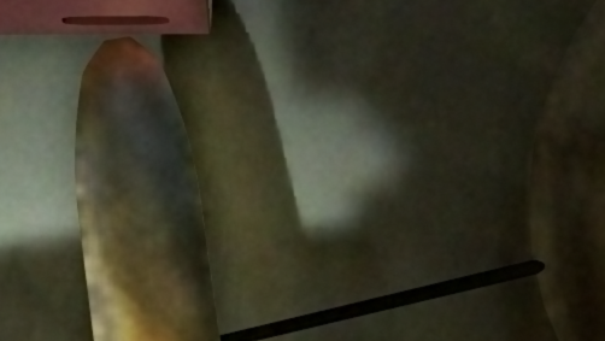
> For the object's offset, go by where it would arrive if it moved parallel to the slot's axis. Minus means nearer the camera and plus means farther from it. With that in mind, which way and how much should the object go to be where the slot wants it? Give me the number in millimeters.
-3.1 mm
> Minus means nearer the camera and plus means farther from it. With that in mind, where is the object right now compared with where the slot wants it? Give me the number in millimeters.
+3.1 mm
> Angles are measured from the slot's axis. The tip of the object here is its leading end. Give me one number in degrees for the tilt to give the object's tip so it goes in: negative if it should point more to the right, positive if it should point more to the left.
-10.6°
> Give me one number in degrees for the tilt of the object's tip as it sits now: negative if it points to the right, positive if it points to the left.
+10.6°
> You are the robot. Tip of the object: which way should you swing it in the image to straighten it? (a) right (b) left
a
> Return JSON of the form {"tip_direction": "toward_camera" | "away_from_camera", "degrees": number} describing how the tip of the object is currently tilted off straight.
{"tip_direction": "toward_camera", "degrees": 10.9}
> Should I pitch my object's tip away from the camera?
Yes.
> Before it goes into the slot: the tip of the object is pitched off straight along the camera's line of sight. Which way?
Toward the lens
